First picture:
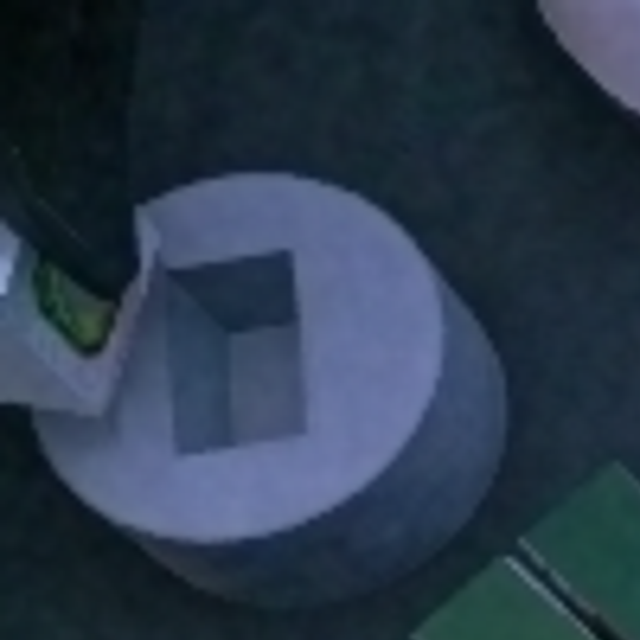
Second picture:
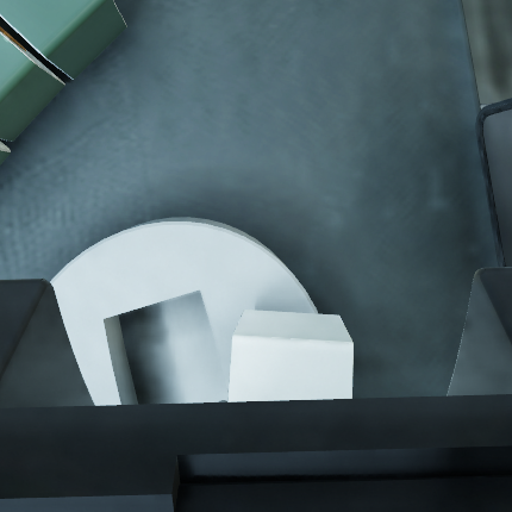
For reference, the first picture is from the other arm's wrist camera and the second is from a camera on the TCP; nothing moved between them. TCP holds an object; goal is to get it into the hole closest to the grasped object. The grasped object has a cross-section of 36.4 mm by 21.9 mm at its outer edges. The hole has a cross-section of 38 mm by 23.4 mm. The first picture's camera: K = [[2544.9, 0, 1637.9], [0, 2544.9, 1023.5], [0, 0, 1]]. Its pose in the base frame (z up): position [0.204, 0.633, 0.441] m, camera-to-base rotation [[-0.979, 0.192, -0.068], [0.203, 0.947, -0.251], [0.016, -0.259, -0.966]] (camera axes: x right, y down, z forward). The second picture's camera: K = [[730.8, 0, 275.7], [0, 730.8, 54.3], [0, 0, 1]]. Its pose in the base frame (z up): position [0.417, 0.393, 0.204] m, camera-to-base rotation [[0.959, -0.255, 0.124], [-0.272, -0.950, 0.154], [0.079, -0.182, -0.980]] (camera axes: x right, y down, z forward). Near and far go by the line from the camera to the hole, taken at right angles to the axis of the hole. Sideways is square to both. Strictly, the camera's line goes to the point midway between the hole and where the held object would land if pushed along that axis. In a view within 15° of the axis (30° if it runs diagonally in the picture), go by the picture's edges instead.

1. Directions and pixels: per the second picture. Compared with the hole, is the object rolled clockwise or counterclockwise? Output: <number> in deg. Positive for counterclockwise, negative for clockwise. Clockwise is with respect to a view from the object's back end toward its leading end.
-19
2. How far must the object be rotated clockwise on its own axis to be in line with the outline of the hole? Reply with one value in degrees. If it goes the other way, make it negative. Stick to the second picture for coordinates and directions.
-19
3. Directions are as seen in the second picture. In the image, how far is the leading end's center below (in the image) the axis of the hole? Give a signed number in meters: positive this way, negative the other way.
0.0009
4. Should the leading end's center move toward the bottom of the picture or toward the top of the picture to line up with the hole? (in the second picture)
Up
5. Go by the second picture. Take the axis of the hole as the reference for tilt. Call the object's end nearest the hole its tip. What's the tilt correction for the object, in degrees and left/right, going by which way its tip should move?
5° left
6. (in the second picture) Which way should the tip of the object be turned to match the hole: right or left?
Left
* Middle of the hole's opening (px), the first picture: x=234, y=352
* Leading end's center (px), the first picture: x=72, y=316
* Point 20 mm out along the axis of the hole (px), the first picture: x=174, y=292
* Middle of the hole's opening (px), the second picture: x=172, y=389
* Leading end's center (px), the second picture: x=287, y=399
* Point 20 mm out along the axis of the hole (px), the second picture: x=166, y=416
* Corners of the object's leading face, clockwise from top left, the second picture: x=244, y=308, x=339, y=314, x=332, y=495, x=233, y=489
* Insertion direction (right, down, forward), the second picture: [-0.08, 0.18, 0.98]
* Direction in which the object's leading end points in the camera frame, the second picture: [0.01, 0.21, 0.98]
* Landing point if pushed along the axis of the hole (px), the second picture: x=284, y=390
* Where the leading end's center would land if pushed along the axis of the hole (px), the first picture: x=96, y=337
